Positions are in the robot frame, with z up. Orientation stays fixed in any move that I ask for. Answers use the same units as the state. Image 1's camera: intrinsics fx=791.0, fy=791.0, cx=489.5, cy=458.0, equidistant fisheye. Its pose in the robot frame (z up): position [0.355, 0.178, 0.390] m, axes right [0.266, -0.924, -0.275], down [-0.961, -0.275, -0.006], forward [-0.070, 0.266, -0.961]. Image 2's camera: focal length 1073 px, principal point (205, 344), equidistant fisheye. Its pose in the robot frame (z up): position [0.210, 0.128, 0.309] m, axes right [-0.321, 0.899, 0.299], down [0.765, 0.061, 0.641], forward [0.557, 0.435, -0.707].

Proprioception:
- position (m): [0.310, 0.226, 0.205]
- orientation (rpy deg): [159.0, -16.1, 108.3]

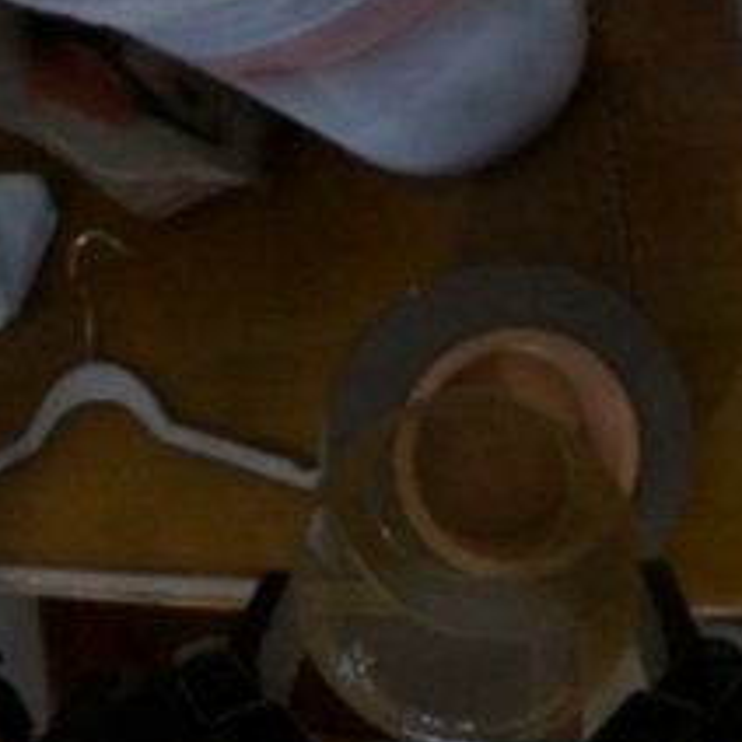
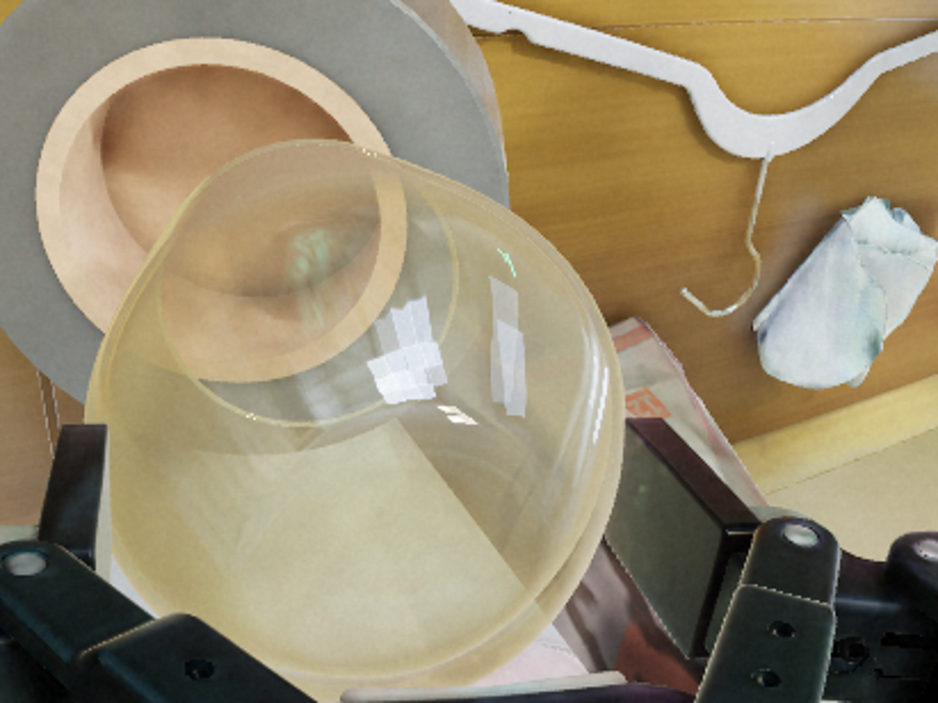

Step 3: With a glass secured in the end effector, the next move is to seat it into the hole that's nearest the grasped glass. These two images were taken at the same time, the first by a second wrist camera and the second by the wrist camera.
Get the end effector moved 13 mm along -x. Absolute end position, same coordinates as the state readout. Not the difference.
[0.297, 0.226, 0.205]

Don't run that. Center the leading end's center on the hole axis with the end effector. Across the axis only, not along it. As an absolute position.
[0.322, 0.204, 0.192]
